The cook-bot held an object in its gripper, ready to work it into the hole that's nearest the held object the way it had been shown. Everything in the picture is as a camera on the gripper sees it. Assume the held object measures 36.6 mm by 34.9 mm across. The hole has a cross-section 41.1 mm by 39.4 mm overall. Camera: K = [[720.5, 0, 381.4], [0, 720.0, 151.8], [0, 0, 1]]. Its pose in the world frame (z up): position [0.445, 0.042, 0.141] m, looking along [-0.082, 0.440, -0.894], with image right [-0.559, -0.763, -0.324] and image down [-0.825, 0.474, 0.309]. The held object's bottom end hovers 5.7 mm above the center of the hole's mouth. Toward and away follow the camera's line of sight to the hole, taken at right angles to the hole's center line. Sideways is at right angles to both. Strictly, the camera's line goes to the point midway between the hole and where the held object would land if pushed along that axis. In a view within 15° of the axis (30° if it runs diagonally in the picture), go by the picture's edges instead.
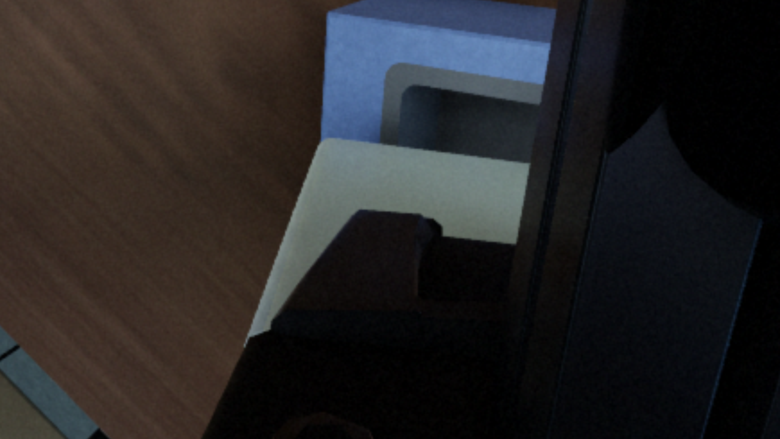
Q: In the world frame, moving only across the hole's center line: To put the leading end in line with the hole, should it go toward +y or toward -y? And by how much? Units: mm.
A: 13.9 mm -y

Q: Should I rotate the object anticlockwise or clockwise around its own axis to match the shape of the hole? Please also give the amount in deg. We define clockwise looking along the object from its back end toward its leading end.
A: 1 degree anticlockwise

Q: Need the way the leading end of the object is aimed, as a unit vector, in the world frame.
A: [0.08, 0.24, -0.97]

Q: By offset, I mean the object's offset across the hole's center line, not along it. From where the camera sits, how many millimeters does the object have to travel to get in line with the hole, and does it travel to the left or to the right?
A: 10.4 mm, to the right

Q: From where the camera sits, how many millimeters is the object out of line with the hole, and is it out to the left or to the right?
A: 10.4 mm, to the left

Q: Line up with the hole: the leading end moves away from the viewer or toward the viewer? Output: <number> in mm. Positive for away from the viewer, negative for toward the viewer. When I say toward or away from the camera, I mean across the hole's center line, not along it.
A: -9.9

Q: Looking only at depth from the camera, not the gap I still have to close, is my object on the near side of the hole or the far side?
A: It's on the far side.

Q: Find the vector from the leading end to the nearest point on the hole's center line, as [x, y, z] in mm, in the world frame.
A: [-3.8, -13.9, 0.0]

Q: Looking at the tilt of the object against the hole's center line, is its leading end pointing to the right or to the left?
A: Left

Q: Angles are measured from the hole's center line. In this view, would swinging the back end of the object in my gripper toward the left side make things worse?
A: No

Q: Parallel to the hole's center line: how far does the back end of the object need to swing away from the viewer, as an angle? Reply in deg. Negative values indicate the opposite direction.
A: +10

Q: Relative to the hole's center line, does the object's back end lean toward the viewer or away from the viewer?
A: Toward
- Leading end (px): (417, 258)
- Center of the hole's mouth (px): (508, 226)
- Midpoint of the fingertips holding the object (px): (439, 436)
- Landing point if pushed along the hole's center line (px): (426, 243)
